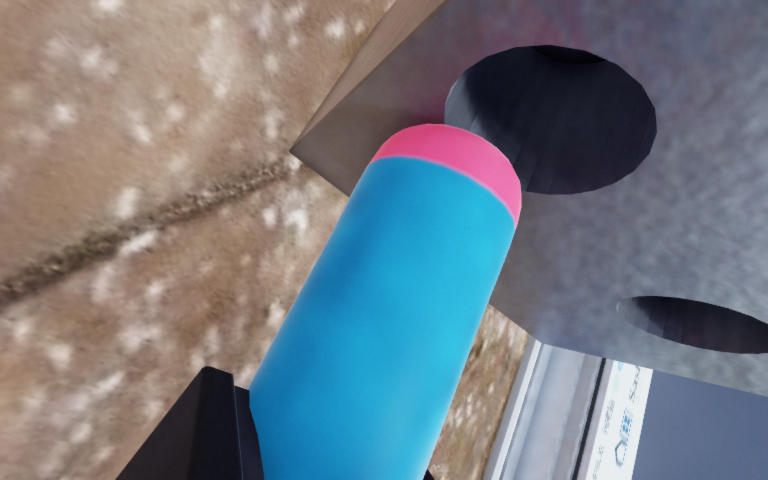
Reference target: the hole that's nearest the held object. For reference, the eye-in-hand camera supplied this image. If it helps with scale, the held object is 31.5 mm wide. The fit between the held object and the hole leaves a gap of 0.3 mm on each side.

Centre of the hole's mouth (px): (534, 135)
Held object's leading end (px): (453, 167)
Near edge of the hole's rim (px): (586, 50)
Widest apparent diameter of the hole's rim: 214 px
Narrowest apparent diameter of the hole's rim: 149 px
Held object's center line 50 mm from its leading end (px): (344, 406)
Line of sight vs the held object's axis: 57°
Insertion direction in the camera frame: [0.44, -0.84, 0.31]
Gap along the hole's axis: 2 mm
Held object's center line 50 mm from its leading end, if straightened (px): (339, 404)
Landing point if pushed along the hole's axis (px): (457, 158)

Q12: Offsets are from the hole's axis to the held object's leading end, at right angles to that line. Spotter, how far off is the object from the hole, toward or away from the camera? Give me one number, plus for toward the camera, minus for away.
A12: -13 mm

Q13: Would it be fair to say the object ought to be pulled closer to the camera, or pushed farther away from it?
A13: pulled

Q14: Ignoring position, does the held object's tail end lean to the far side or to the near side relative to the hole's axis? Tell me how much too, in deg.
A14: Far side, 1°

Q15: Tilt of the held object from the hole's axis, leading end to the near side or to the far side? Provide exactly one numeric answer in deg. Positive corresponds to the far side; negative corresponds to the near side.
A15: -1

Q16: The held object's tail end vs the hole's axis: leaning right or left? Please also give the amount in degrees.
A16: Right, 1°
